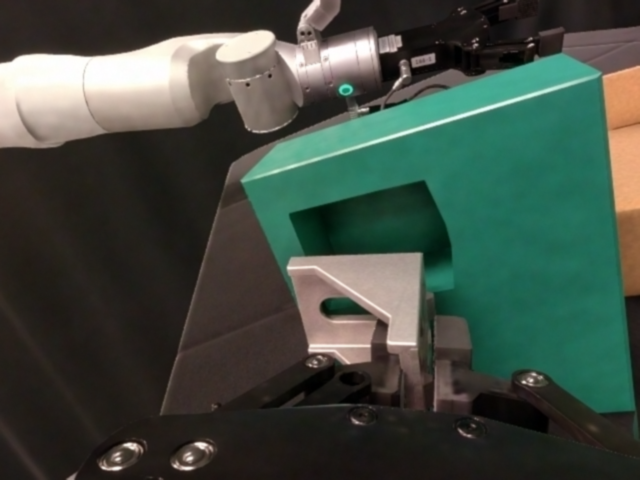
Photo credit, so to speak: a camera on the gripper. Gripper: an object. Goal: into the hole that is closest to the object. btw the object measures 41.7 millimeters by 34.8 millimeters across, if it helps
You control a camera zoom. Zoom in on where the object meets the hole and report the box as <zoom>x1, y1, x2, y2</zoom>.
<zoom>220, 40, 600, 420</zoom>
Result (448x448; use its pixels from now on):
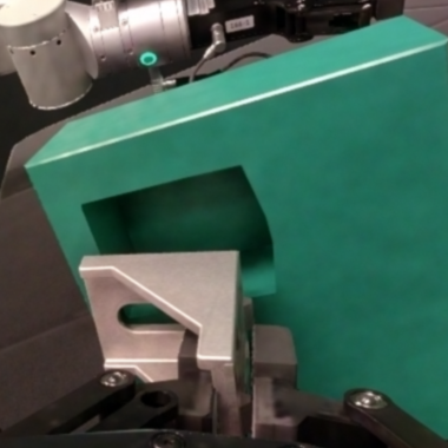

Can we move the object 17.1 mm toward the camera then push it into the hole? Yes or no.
No. Turn the object 9° counterclockwise, as seen from its tail end. Then make that move, and slide it straight in.

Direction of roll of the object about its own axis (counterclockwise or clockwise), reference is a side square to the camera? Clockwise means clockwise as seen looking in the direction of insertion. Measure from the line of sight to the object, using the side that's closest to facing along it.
counterclockwise

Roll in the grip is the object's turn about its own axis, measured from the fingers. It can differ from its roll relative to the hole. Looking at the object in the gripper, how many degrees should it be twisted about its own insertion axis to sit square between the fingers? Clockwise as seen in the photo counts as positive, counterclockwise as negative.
5°

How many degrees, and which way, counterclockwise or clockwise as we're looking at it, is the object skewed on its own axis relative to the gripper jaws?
5 degrees counterclockwise
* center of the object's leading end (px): x=171, y=303
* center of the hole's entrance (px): x=182, y=248
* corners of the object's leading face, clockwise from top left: x=103, y=293, x=238, y=288, x=241, y=314, x=109, y=317
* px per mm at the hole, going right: 4.0
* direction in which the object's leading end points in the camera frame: [0.22, -0.48, 0.85]
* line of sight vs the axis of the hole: 30°
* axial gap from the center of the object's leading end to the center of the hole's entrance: 0.5 mm
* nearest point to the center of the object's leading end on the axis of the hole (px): x=182, y=249
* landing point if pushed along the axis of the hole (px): x=171, y=302
